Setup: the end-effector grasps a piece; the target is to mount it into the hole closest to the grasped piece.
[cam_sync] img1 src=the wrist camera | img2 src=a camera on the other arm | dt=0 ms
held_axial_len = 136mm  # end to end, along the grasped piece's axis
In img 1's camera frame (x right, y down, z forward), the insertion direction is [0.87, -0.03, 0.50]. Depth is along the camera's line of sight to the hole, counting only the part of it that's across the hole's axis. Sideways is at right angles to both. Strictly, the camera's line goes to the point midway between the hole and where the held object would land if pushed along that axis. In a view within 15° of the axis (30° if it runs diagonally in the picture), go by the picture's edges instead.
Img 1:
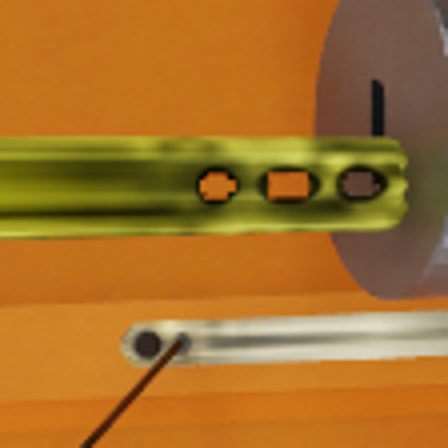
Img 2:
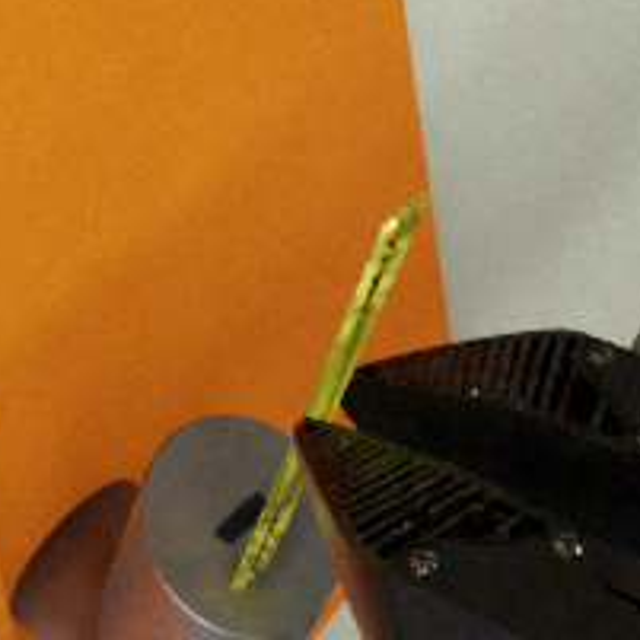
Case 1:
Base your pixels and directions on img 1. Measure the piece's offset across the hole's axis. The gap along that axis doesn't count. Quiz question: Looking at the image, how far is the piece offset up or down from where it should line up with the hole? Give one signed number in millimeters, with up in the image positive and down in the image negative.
-7.8 mm
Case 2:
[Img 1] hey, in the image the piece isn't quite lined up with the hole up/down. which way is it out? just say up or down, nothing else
down
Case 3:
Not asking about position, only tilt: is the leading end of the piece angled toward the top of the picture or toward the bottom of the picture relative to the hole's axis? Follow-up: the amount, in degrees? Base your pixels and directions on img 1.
0.5 degrees down
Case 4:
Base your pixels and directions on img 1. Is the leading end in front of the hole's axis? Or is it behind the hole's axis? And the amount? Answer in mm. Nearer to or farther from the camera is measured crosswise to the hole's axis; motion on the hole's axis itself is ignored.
10.4 mm in front
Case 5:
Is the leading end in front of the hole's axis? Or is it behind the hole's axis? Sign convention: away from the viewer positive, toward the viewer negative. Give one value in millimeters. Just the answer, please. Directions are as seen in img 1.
-10.4
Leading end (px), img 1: (405, 184)
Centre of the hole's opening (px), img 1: (378, 132)
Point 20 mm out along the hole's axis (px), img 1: (253, 132)
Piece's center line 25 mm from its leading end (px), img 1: (241, 185)
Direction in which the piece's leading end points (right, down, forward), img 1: [0.88, -0.02, 0.48]
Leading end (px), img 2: (251, 575)
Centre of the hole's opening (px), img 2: (242, 518)
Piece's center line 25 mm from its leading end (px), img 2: (275, 519)
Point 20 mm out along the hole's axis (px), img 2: (261, 475)
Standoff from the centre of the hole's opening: 0.6 mm
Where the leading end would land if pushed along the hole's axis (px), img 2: (250, 577)
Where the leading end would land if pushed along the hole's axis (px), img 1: (408, 183)
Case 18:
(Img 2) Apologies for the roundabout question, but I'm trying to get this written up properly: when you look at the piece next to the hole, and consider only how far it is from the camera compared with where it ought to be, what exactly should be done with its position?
Move it farther from the camera
